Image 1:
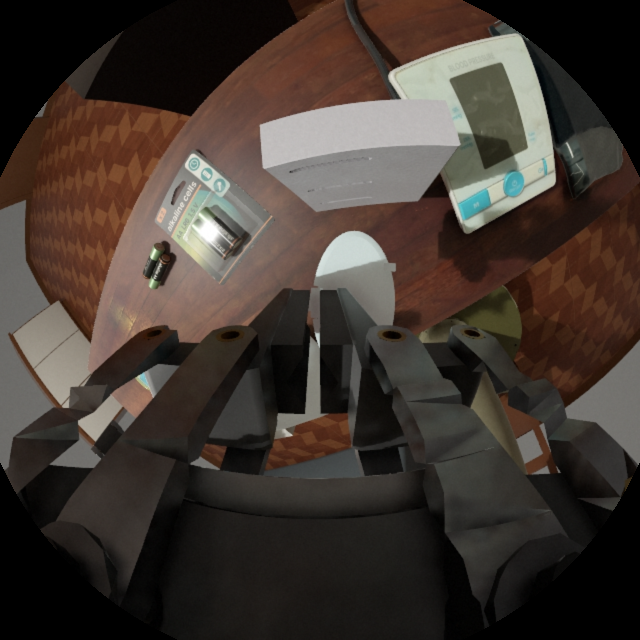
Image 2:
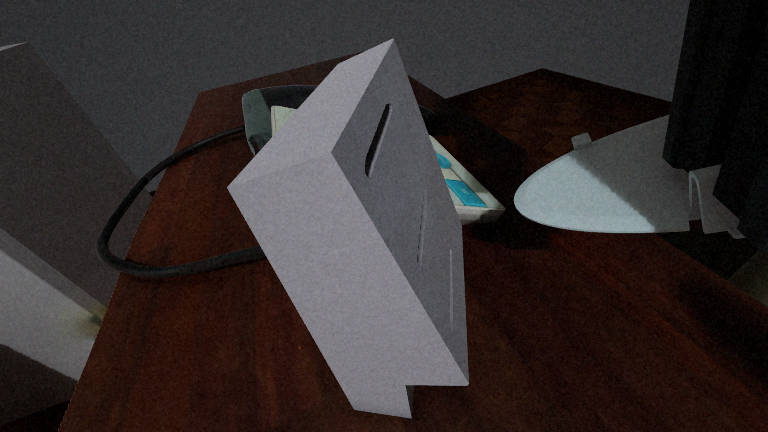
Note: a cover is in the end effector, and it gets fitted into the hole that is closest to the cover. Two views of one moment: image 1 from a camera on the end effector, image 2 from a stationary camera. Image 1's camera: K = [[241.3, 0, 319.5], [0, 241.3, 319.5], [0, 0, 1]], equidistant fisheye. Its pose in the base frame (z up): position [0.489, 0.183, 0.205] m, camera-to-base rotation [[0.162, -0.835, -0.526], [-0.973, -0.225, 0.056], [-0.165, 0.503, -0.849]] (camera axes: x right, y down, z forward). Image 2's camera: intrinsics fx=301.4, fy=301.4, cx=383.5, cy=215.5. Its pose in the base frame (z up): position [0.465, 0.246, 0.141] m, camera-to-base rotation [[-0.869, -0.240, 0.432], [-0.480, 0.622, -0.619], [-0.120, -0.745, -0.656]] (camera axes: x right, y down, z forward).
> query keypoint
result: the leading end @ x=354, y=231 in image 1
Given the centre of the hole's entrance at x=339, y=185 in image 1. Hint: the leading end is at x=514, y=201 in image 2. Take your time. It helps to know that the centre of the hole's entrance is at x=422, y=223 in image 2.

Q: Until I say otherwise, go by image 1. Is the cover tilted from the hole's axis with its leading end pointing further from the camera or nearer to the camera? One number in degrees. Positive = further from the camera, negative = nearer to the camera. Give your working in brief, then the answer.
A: If it were straight, the cover would be seen about 82° from end-on
It's seen about 74° from end-on
Its rear end leans 82 - 74 = 8° nearer to the camera, so its leading end points further from the camera
So: +8
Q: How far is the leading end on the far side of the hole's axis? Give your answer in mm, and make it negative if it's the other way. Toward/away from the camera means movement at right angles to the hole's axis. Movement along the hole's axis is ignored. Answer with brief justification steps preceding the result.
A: Image 1: leading end at x=354, y=231, hole at x=339, y=185
Image 2: leading end at x=514, y=201, hole at x=422, y=223
Let g be the gap along the axis, d the offset away from image 1's camera, and s the offset to the right in image 1
s ≈ 4.1 mm
In image 1 it looks 22.1 mm out along the axis: 0.95 g + 0.33 d - 0.01 s = 22.1
In image 2 it looks -1.1 mm across the axis (down is positive): 0.8 d - 0.61 s = -1.1
Solving: g = 22.7 mm, d = 1.8 mm
So: +1.8
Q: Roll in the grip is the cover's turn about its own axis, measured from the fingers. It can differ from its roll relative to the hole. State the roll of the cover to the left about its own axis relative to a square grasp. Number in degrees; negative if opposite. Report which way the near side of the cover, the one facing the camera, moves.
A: +7
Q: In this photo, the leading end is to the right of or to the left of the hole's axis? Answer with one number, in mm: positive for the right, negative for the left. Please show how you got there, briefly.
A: Leading end at x=354, y=231, hole at x=339, y=185
Gap along the axis ≈ 22.8 mm
Pushed straight in, it lands at x=348, y=185
Its miss has a component of 8.7 px to the right
Scale that way ≈ 2.11 px/mm
Offset = 8.7 / 2.11 = 4.1 mm
So: +4.1
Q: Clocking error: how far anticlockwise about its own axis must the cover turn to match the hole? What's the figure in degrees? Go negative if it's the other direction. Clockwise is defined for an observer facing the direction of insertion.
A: +6
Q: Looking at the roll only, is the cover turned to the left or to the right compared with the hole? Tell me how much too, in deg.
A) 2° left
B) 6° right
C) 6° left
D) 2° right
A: B
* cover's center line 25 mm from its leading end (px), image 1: x=354, y=283
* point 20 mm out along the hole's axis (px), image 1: x=345, y=225
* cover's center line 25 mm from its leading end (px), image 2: x=642, y=170
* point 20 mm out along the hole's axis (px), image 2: x=502, y=207
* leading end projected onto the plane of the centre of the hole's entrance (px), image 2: x=426, y=219
